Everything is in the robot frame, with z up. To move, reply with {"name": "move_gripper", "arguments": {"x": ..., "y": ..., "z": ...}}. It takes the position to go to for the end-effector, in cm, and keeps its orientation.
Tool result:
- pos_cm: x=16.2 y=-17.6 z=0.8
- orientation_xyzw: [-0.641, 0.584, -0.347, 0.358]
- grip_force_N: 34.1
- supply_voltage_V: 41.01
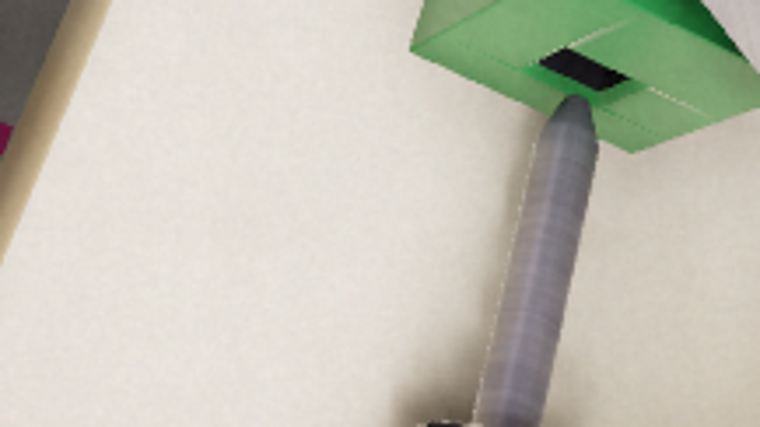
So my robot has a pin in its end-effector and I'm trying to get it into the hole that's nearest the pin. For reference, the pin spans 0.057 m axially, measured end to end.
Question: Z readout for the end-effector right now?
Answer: 0.8
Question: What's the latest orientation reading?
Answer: [-0.641, 0.584, -0.347, 0.358]
